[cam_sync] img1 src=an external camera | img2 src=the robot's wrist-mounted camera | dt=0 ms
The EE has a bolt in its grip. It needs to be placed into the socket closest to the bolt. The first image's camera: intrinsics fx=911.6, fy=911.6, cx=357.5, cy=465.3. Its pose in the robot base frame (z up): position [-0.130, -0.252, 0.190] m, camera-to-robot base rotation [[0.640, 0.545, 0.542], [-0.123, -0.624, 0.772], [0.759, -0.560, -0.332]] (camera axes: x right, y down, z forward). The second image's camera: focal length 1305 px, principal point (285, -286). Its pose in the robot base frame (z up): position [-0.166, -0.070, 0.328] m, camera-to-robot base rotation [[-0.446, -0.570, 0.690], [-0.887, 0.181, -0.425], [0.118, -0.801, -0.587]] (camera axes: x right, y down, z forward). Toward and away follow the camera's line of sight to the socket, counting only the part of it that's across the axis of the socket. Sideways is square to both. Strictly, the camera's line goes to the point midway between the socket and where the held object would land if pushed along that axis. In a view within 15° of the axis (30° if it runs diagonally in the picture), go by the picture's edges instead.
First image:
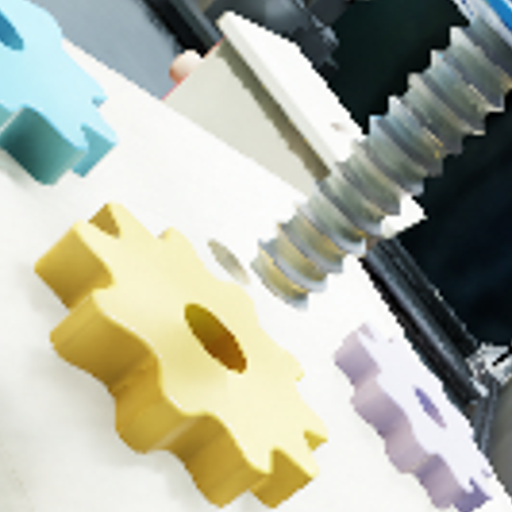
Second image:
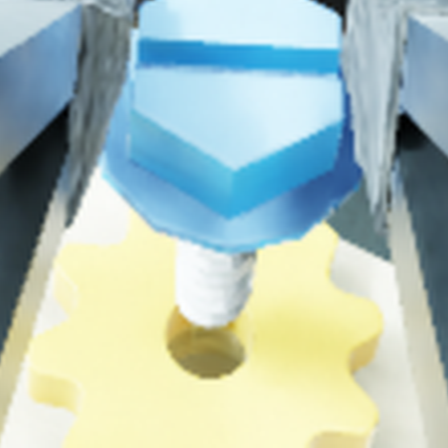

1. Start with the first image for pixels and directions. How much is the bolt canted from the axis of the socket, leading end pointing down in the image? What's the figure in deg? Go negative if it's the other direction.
5
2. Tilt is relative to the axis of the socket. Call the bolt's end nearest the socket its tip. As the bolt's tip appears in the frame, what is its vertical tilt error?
Tip tilted down
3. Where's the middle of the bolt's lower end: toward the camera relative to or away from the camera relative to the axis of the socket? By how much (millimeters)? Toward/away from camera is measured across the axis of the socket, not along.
Away, 0.4 mm
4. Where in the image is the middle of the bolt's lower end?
(276, 288)
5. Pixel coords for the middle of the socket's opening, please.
(216, 337)
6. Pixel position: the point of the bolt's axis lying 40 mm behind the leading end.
(469, 85)
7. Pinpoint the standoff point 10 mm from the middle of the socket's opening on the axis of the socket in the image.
(263, 297)
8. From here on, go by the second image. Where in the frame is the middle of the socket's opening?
(209, 333)
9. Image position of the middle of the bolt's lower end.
(214, 287)
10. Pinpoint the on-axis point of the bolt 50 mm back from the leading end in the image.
(235, 99)
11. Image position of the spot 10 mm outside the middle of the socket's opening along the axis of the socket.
(215, 297)
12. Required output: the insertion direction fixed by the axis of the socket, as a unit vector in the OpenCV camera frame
[-0.12, 0.80, 0.59]
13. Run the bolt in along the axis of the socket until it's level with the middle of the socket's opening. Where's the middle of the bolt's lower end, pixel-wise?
(207, 332)
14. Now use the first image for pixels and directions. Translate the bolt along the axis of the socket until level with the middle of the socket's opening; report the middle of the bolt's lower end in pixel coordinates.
(218, 337)
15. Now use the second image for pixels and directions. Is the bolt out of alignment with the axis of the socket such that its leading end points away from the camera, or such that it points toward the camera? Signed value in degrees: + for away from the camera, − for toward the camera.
6
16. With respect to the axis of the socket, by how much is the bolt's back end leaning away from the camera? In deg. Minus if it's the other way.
-6
